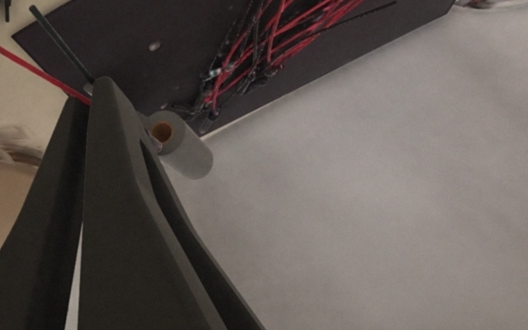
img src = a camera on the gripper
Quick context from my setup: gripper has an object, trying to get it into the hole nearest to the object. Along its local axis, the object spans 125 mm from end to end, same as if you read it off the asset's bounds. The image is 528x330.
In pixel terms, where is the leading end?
[157, 147]
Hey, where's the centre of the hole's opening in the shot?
[161, 132]
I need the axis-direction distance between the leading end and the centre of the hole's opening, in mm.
11.2
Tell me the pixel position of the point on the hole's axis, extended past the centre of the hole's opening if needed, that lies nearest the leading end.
[149, 122]
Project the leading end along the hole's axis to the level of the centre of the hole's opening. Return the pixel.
[169, 156]
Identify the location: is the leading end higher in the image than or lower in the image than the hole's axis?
Lower
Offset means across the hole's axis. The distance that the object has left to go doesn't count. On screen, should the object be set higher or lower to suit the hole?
higher
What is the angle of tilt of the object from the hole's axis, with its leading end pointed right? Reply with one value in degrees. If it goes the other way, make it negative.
1.2
